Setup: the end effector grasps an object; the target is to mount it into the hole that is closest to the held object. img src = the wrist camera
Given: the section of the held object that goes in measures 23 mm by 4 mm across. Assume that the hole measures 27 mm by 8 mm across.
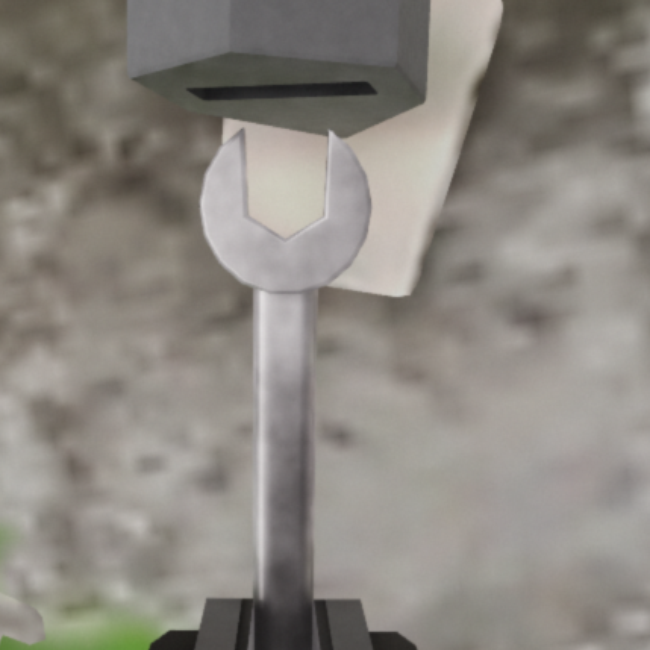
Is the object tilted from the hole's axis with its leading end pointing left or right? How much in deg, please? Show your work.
Leading end at (286, 129)
50 mm back along its center line: (283, 501)
If it were straight, that would be at (278, 503)
The difference has a component of 5.5 px right
At about 7.1 px/mm, that's 5.5 / 7.1 = 0.8 mm
Its rear end leans asin(0.8 / 50) = 1° that way, so its leading end points left
So: 1 degree left
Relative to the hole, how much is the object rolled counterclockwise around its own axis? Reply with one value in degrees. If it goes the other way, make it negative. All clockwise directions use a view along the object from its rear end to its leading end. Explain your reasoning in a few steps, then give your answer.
Across its leading end, its midline runs from (230, 128) to (342, 129)
Matched to the hole, that would run from (233, 130) to (340, 127)
So it's rolled about 16° clockwise
So: -16
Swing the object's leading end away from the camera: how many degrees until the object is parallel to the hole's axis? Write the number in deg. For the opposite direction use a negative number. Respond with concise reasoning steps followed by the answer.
If it were straight, the object would be seen about 79° from end-on
It's seen about 81° from end-on
Its rear end leans 81 - 79 = 2° away from the camera, so its leading end points toward the camera
So: 2
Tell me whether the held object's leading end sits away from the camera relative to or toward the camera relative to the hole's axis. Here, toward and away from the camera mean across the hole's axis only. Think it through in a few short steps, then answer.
Leading end at (286, 129), hole at (281, 91)
Gap along the axis ≈ 7.7 mm
Pushed straight in, it lands at (287, 67)
Its miss has a component of 24.2 px toward the camera
Scale that way ≈ 1.75 px/mm
Offset = 24.2 / 1.75 = 13.8 mm
So: Toward
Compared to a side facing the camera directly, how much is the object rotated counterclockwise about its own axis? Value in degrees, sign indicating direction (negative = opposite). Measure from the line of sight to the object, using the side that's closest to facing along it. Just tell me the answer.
1
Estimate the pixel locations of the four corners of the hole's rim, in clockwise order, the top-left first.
(183, 88), (367, 81), (379, 94), (203, 100)
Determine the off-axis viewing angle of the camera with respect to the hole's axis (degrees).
78
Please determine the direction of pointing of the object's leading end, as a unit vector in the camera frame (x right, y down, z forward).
[0.01, -0.98, -0.21]
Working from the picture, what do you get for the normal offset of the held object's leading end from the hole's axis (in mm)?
13.9
